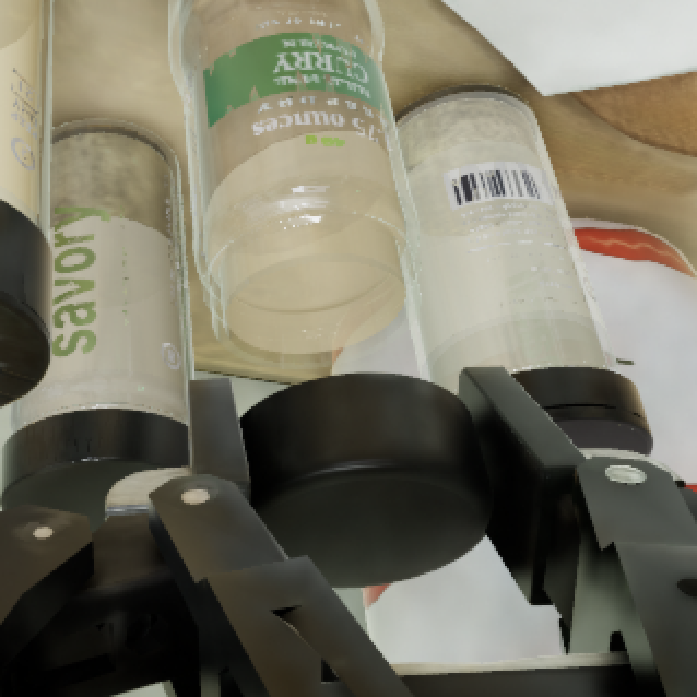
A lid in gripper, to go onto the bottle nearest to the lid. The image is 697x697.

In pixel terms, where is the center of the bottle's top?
(316, 316)
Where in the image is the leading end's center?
(347, 443)
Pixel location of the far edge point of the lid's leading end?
(355, 502)
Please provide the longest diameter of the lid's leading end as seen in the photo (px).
250 px
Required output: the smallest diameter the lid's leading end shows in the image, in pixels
131 px
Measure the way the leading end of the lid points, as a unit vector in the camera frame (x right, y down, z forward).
[-0.03, -0.78, 0.62]
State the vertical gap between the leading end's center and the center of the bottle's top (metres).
0.0257 m
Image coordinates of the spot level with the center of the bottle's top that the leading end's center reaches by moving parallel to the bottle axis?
(326, 313)
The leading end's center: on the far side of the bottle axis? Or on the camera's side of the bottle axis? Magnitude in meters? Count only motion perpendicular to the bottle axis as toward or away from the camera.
camera's side, 0.0003 m
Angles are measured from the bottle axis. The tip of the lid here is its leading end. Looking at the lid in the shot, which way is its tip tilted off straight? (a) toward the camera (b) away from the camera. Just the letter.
b
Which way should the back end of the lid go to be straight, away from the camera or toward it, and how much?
Away from the camera, 6.3 degrees.
